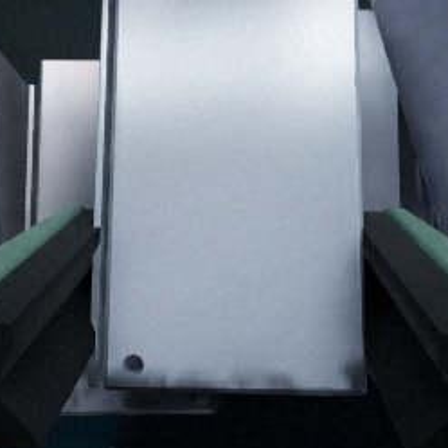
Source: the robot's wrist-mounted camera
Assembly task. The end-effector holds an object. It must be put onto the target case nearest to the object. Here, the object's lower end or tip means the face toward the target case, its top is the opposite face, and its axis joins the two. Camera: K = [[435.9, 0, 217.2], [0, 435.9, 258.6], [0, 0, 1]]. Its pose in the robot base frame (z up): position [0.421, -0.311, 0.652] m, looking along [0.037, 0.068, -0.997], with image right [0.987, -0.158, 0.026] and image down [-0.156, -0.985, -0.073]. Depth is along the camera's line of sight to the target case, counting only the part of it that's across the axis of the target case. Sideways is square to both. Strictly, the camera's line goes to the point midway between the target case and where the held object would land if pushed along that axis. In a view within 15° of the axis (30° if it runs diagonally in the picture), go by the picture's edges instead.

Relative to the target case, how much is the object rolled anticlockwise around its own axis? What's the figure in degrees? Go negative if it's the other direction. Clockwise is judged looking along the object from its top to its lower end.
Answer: 0

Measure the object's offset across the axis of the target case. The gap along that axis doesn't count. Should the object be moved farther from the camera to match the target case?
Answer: Yes

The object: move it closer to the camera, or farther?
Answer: Farther

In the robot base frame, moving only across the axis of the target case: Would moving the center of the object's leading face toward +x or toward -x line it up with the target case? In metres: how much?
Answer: +x, 0.025 m

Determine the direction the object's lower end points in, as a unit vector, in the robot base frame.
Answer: [0.08, -0.03, -1.00]

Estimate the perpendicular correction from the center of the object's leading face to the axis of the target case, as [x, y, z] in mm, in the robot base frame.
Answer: [24.5, 0.8, 0.0]

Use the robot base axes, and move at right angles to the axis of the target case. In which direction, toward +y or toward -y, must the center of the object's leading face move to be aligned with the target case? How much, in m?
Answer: +y, 0.001 m
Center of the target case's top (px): (315,174)
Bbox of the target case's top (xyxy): [225, 6, 406, 352]
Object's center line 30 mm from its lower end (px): (227,147)
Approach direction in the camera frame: [-0.03, 0.07, 1.00]
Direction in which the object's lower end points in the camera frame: [0.06, 0.09, 0.99]
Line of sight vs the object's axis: 15°
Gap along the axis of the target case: 0.004 m
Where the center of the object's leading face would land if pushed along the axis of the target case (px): (230,189)
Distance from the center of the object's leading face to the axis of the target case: 0.025 m
